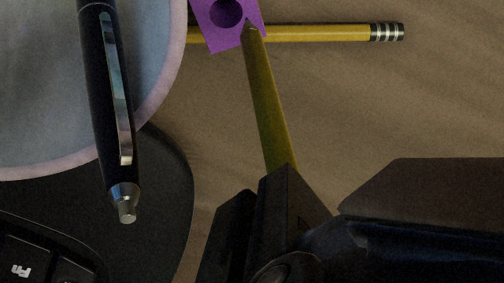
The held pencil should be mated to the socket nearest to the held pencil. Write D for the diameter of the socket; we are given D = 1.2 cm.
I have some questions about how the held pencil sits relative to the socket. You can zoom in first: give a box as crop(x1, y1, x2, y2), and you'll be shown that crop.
crop(190, 0, 330, 140)
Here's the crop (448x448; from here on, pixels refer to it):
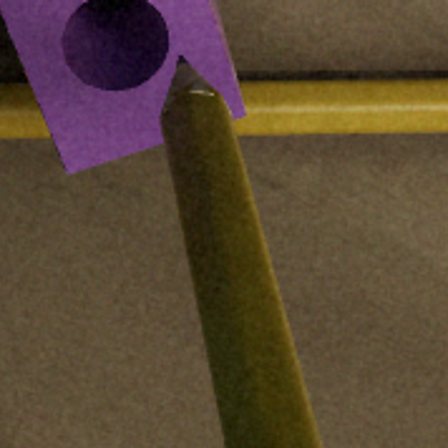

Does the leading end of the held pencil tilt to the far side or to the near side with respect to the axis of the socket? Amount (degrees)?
Far side, 4°

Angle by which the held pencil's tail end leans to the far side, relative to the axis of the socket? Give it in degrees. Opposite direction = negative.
-4

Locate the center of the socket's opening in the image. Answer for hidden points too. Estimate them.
(115, 42)

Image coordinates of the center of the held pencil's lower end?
(180, 57)

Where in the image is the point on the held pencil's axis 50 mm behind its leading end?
(234, 283)

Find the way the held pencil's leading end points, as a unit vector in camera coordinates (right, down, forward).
[-0.10, -0.57, 0.82]

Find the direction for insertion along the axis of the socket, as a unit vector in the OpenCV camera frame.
[-0.11, -0.62, 0.77]

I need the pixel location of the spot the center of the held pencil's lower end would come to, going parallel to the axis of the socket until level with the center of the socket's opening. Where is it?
(175, 33)
